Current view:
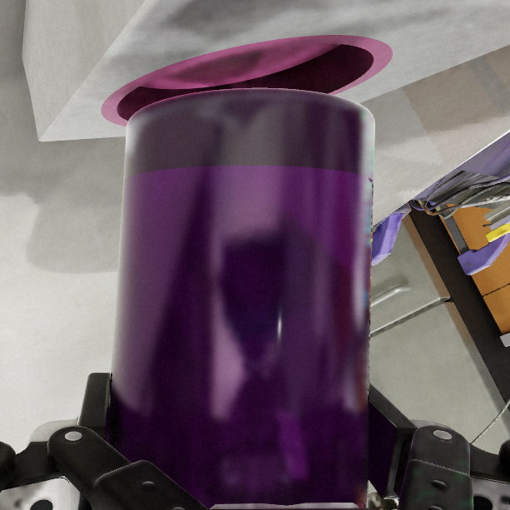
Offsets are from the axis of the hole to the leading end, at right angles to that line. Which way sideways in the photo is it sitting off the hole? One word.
right
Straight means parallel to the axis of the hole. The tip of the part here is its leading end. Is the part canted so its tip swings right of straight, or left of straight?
Right
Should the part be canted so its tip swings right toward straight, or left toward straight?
Left
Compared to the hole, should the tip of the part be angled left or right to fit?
Left.
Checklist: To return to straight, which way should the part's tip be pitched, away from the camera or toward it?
The tip should be pitched 4° toward the camera.
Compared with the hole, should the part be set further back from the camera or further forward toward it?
Further back
